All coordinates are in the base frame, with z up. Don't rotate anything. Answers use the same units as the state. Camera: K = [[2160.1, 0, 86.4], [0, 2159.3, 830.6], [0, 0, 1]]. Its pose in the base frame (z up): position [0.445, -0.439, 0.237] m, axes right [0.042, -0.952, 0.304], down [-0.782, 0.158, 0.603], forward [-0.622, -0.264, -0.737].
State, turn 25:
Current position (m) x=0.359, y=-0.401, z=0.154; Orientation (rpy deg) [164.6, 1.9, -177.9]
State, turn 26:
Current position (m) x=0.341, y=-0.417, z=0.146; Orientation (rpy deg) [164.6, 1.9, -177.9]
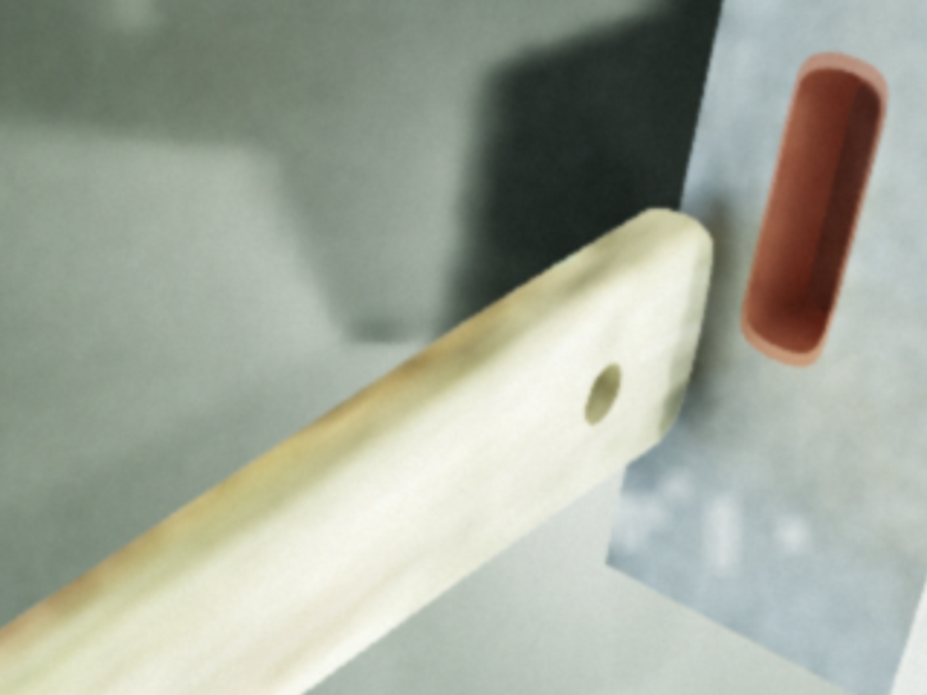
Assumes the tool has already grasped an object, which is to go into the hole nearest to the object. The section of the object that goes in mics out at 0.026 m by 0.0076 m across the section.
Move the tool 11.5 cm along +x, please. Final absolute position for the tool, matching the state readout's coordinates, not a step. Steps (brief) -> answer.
Now at x=0.341, y=-0.417, z=0.146
Move by x=0.115, y=0.000, z=0.000
x: 0.341 + 0.115 = 0.456
y: -0.417 + 0.000 = -0.417
z: 0.146 + 0.000 = 0.146
So: x=0.456, y=-0.417, z=0.146

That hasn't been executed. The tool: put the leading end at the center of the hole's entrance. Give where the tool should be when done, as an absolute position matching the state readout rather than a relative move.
x=0.355, y=-0.423, z=0.156

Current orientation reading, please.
[164.6, 1.9, -177.9]
